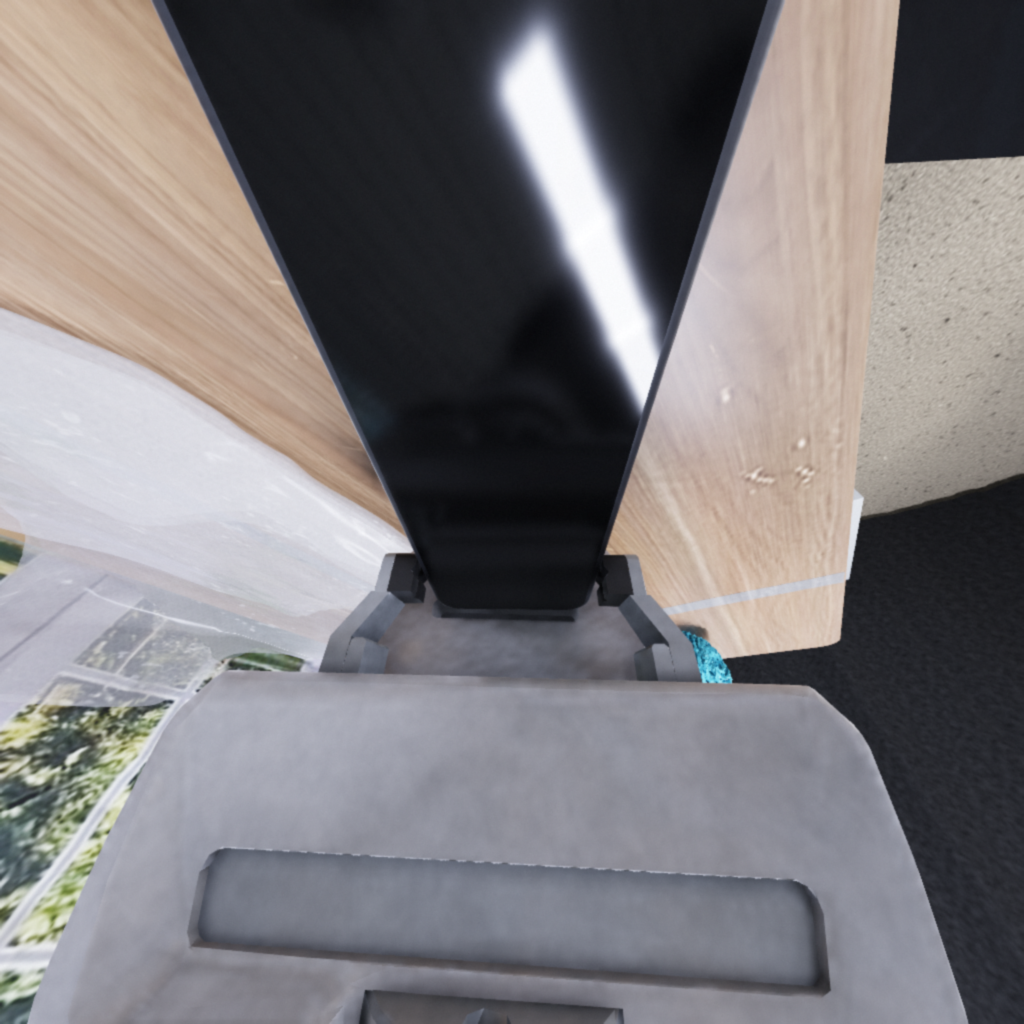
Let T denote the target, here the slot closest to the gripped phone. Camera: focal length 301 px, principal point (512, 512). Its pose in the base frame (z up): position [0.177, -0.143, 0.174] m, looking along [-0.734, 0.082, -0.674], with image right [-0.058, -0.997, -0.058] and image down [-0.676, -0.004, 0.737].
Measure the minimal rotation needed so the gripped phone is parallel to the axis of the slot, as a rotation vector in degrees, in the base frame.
[0, 0, 1]

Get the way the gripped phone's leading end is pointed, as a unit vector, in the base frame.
[-1.00, 0.02, 0.00]

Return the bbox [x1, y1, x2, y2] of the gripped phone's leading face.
[452, 595, 573, 611]

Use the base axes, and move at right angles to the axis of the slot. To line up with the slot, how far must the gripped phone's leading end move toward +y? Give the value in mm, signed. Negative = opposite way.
+5

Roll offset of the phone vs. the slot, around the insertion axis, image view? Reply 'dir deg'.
ccw 2

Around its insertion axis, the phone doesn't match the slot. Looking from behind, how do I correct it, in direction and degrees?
Clockwise by 2°

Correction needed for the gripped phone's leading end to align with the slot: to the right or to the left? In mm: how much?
5 mm left

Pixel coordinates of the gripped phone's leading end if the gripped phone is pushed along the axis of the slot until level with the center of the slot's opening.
(513, 604)

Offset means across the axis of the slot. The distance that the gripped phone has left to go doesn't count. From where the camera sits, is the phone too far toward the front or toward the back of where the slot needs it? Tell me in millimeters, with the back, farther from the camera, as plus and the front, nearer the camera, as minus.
+2 mm

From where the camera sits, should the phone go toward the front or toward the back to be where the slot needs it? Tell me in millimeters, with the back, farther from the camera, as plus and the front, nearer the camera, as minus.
-2 mm

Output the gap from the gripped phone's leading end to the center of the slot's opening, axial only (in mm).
2

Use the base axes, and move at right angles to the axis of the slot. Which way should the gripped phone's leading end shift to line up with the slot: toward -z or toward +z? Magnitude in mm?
3 mm +z

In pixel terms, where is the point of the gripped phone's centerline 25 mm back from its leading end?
(510, 578)

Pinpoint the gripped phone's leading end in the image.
(512, 603)

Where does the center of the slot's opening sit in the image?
(504, 610)

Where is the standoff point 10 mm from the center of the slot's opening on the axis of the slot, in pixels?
(502, 601)

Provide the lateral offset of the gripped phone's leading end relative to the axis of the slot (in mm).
6
